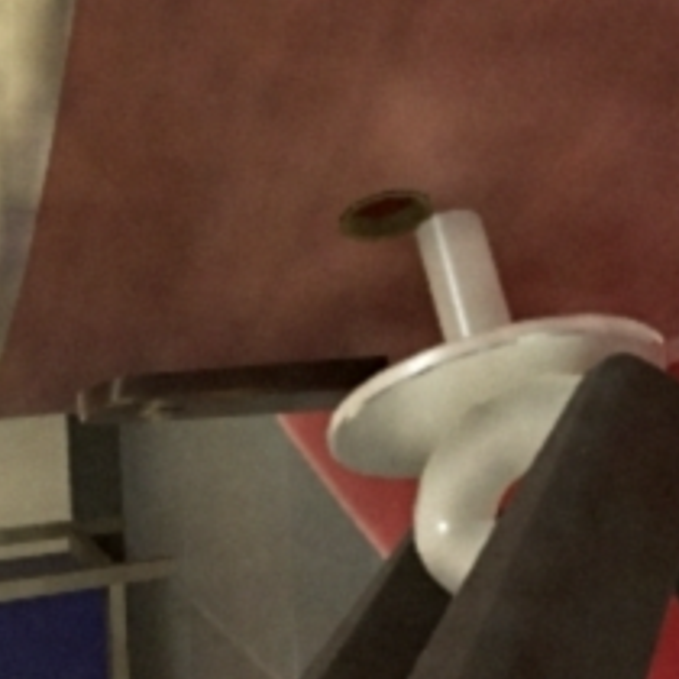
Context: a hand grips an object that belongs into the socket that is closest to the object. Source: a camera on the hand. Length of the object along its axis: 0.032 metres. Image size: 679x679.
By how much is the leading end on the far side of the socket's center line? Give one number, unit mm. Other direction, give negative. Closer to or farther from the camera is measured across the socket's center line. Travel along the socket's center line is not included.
1
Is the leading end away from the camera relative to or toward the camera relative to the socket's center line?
away
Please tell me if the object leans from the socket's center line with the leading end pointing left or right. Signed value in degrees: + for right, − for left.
0
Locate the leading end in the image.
(448, 227)
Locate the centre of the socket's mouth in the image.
(386, 218)
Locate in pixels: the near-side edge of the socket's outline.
(381, 201)
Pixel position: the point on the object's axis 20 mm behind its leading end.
(513, 451)
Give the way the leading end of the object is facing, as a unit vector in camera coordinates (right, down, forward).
[-0.25, -0.88, 0.40]
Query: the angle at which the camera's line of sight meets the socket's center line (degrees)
63 degrees
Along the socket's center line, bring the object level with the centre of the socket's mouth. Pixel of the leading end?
(443, 211)
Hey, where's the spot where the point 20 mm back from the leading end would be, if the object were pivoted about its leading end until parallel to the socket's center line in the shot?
(511, 452)
